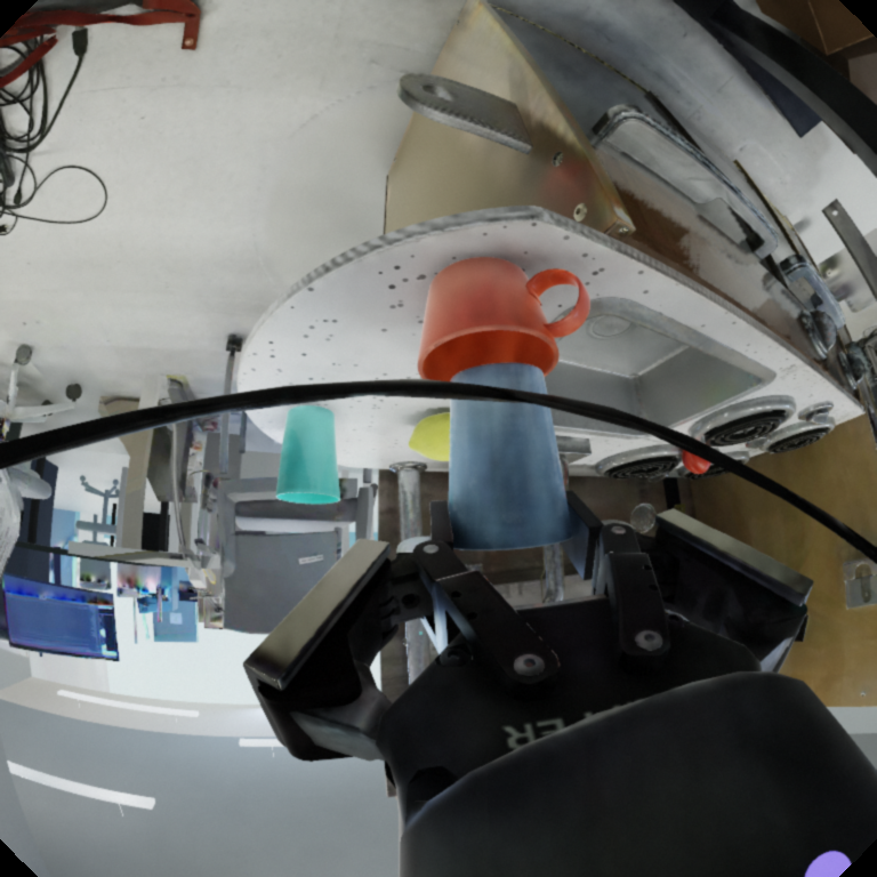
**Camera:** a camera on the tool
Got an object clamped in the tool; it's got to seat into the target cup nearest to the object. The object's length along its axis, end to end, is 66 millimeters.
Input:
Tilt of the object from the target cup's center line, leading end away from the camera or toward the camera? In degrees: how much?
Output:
toward, 10°
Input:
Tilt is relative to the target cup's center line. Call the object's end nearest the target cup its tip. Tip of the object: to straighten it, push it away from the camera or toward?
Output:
Away
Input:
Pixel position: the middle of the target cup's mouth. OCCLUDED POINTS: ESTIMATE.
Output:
[488, 366]
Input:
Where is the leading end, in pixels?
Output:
[496, 376]
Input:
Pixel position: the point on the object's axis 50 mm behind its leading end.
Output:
[507, 501]
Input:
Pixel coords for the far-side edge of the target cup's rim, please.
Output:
[492, 392]
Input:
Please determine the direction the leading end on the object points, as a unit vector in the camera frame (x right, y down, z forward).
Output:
[-0.06, -0.99, 0.14]
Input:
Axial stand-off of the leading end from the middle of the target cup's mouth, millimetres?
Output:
4.9 mm
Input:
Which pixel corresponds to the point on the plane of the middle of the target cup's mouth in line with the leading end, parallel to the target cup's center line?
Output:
[495, 366]
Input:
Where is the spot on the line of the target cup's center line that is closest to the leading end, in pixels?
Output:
[490, 377]
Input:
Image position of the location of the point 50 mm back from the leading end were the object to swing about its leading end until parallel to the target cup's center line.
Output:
[509, 499]
